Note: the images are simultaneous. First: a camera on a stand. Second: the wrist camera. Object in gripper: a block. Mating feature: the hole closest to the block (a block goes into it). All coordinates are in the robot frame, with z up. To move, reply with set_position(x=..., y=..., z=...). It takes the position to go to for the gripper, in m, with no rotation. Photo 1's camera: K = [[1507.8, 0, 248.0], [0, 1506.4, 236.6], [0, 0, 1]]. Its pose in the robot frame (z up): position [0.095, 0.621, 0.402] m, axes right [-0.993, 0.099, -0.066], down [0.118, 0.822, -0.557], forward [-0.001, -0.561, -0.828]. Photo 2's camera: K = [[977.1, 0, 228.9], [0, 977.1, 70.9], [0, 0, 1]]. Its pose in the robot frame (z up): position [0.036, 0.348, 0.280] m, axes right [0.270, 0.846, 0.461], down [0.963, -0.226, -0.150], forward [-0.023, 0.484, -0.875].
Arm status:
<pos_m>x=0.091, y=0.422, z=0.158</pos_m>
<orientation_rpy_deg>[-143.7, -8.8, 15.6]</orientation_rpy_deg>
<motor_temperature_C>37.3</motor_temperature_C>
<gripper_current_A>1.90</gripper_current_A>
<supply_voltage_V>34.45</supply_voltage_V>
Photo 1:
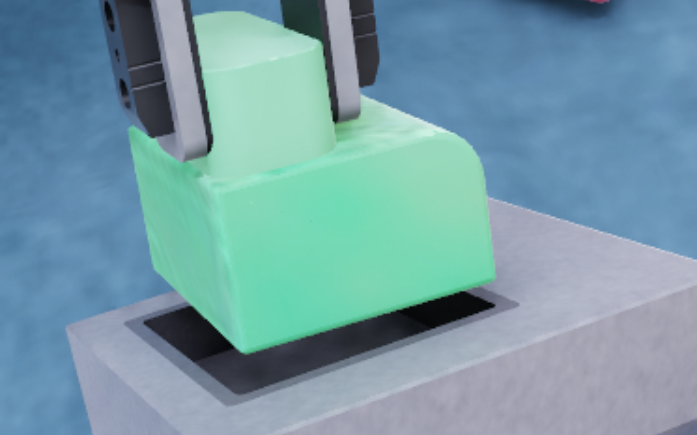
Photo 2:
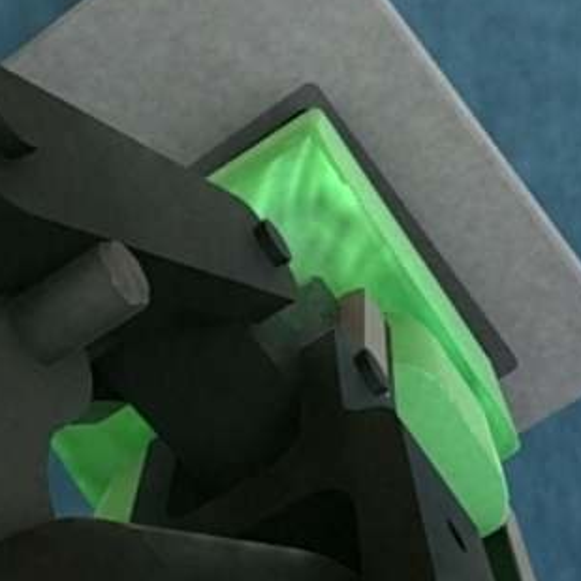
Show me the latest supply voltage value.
34.45 V
